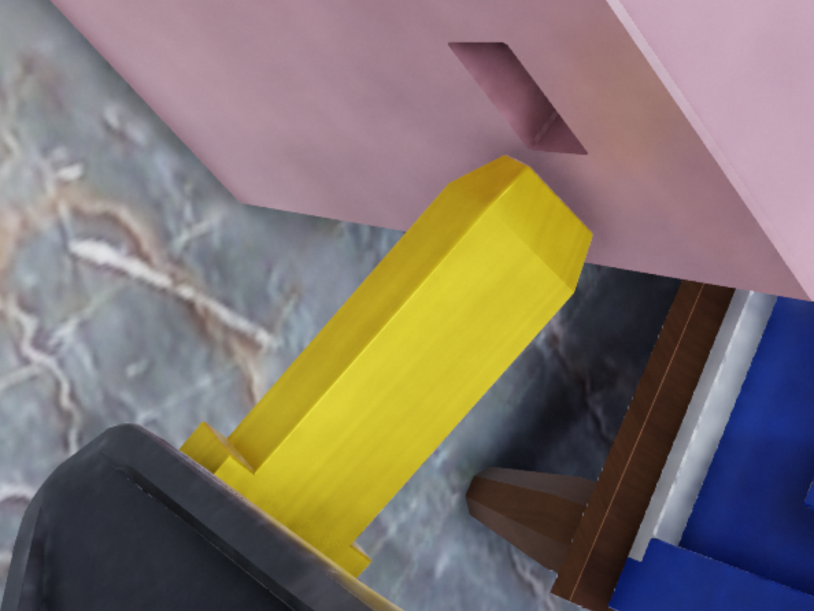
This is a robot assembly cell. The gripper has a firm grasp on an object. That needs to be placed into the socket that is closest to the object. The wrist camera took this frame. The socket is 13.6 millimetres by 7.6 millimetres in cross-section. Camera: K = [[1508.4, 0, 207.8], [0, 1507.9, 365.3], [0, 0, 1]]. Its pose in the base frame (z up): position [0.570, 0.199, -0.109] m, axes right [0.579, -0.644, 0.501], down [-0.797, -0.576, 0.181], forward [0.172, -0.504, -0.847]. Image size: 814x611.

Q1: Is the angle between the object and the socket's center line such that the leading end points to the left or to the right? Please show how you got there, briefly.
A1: Leading end at [550, 193]
30 mm back along its center line: [321, 455]
If it were straight, that would be at [347, 469]
The difference has a component of 28.1 px to the left
At about 11.85 px/mm, that's 28.1 / 11.85 = 2.4 mm
Its back end leans asin(2.4 / 30) = 5° that way, so its leading end points to the right
=> Right

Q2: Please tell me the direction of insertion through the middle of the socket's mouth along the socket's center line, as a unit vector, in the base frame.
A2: [1.00, -0.03, 0.00]

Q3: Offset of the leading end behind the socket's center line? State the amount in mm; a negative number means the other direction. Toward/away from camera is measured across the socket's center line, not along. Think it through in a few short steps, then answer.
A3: Leading end at [550, 193], socket at [517, 98]
Gap along the axis ≈ 4.1 mm
Pushed straight in, it lands at [576, 158]
Its miss has a component of 14.4 px away from the viewer
Scale that way ≈ 5.17 px/mm
Offset = 14.4 / 5.17 = 2.8 mm
=> 2.8

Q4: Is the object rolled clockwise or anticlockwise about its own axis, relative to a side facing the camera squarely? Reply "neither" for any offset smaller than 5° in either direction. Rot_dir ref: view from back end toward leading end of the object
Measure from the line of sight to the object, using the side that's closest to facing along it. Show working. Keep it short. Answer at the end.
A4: Across its leading end, its midline runs from [513, 155] to [585, 230]
Square to the camera, that would run from [501, 153] to [599, 234]
So it's rolled about 36° clockwise
=> Clockwise

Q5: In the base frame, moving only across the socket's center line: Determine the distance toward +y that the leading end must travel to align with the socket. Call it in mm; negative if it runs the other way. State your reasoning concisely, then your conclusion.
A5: Move to the right ≈ -7.1 mm, along [-0.03, -0.81, 0.58]
Move away from the viewer ≈ -2.8 mm, along [-0.02, -0.58, -0.81]
y: -7.1 × -0.81 + -2.8 × -0.58 = 7.4 mm
=> 7.4

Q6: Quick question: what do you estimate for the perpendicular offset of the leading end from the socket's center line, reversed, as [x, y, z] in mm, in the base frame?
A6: [0.2, 7.4, -1.8]

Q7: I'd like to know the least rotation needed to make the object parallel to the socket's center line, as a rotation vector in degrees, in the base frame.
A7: [0, 15, -5]

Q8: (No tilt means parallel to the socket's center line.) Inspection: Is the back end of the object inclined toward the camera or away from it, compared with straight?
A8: The back end is inclined 15° away from the camera.

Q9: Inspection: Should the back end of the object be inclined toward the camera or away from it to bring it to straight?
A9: The back end should be inclined 15° toward the camera.

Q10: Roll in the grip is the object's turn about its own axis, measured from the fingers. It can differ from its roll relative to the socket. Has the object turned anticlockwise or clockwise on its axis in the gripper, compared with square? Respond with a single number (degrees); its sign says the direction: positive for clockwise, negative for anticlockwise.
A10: -1
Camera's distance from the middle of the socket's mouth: 13.3 cm
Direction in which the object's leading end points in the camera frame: [0.65, -0.75, -0.08]
